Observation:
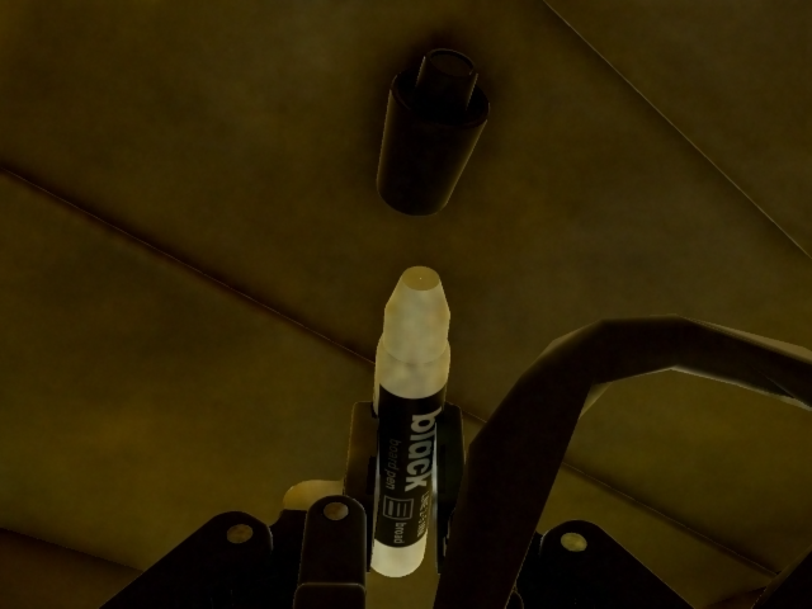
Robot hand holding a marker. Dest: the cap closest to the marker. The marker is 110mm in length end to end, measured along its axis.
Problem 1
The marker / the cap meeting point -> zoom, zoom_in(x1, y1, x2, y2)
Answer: zoom_in(330, 150, 670, 490)
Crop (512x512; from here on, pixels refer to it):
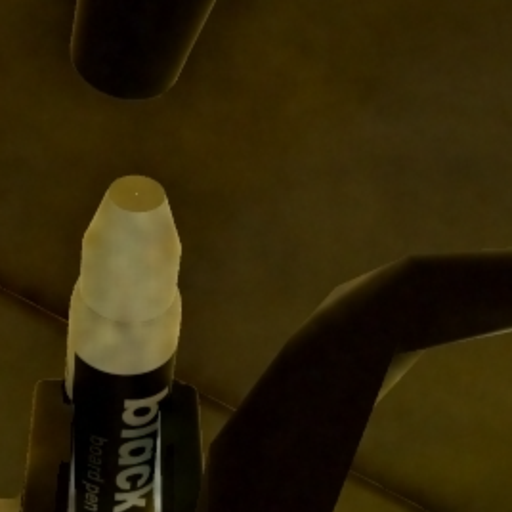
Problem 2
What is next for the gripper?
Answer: Tilt the marker's rear end 11 degrees to the left and 5 degrees away from the viewer, pivoting on its leading end. Move the marker 7.5 mm to the left and 11.2 mm away from the viewer. Then push it straight in.
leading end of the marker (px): (136, 193)
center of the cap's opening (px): (123, 61)
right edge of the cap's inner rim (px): (174, 78)
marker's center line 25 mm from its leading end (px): (124, 317)
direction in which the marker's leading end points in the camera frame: [0.06, -0.74, -0.67]
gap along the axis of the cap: 12.4 mm
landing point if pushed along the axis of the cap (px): (159, 131)
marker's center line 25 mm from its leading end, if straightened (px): (98, 299)
